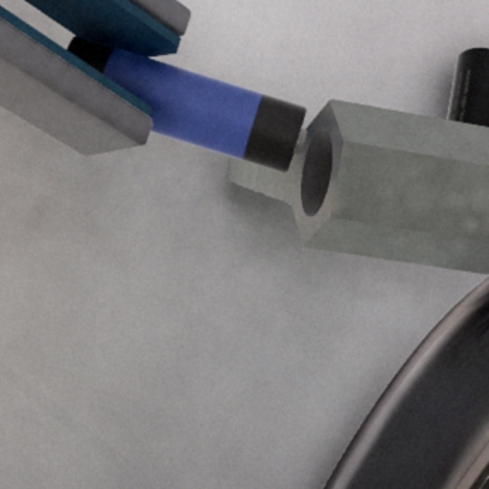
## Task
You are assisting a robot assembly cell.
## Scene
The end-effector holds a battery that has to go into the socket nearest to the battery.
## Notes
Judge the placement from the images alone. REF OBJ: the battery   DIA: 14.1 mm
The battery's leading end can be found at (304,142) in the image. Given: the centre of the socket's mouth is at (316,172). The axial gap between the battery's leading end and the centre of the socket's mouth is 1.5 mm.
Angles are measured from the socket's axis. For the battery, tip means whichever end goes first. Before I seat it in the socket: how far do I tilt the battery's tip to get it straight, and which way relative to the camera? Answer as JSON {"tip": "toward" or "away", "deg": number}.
{"tip": "away", "deg": 18}

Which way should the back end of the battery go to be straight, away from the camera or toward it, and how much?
Toward the camera, 18 degrees.

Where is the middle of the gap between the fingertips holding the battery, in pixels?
(137,83)

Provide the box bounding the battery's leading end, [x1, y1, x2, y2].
[294, 111, 313, 174]

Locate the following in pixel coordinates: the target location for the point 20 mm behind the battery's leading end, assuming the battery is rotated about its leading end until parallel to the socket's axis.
(209,126)

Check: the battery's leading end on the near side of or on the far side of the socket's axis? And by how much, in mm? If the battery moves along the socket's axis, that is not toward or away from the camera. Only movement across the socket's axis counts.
6.5 mm to the far side

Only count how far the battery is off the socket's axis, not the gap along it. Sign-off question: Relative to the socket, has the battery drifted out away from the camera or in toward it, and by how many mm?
Out away from the camera, 6.5 mm

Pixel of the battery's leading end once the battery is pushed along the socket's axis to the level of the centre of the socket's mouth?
(310,143)

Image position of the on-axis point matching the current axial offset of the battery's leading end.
(309,171)

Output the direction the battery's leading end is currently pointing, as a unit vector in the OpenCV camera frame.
[0.95, 0.30, 0.04]

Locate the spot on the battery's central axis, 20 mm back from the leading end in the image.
(209,113)

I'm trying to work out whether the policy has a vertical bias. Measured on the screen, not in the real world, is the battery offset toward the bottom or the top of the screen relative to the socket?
Top

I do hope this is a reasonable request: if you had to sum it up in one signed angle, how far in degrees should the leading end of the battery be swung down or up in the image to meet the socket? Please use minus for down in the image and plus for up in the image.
+8°

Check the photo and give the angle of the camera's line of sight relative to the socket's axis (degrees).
71
